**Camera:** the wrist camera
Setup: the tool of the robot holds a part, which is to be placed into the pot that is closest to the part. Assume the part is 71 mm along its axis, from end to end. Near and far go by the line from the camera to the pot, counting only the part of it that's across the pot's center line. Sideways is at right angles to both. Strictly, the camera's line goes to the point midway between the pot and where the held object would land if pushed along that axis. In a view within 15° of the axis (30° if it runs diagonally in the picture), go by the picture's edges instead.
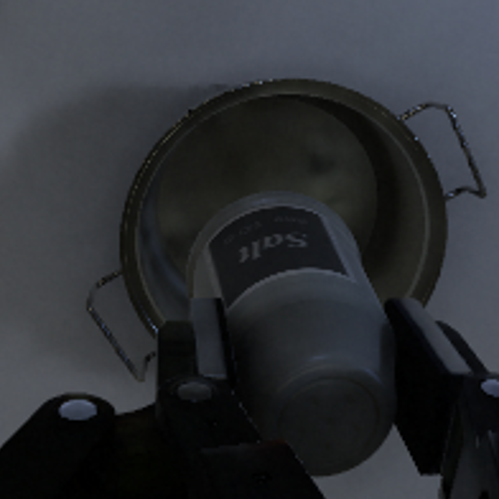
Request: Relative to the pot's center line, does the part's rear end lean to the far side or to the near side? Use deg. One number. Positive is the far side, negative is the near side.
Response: 0.0
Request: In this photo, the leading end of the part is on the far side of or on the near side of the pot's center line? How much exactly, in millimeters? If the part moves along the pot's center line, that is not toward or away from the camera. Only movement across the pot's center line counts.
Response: 6.2 mm to the near side
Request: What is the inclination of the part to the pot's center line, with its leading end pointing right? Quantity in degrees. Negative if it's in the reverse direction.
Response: 0.4
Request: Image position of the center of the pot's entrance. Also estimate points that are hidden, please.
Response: (288, 246)
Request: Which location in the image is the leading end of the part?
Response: (273, 273)
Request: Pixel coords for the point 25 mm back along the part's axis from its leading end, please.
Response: (288, 314)
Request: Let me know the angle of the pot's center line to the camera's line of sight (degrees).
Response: 22.7
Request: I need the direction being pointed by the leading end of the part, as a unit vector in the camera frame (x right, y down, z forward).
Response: [0.00, -0.39, 0.92]
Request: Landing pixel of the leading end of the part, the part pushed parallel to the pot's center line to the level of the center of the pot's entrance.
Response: (259, 238)
